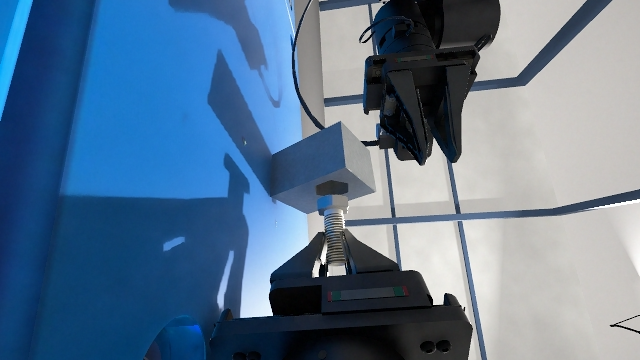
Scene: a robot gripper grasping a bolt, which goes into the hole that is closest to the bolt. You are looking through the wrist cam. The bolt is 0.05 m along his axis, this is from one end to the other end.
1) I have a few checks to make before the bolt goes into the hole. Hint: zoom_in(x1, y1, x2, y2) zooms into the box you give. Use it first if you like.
zoom_in(250, 160, 390, 300)
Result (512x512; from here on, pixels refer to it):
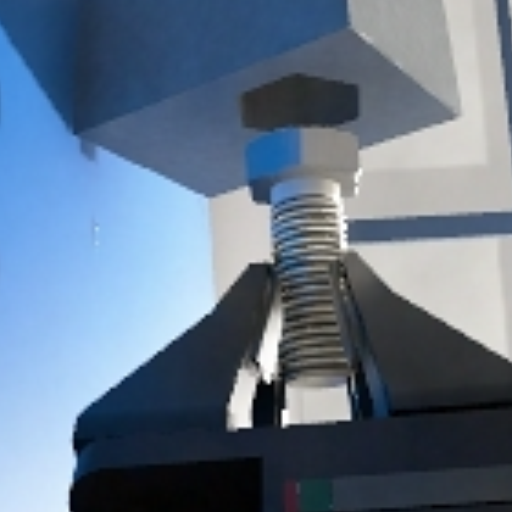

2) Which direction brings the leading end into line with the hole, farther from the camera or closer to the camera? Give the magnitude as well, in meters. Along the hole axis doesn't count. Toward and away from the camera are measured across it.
0.0026 m farther

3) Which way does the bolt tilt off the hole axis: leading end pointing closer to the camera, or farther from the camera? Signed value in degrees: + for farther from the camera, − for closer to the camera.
-1
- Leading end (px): [302, 146]
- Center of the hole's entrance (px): [299, 107]
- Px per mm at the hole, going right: 4.4
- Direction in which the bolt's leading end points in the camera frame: [-0.04, -0.88, 0.47]
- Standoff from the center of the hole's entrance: 0.0110 m
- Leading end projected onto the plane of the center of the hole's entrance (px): [298, 101]
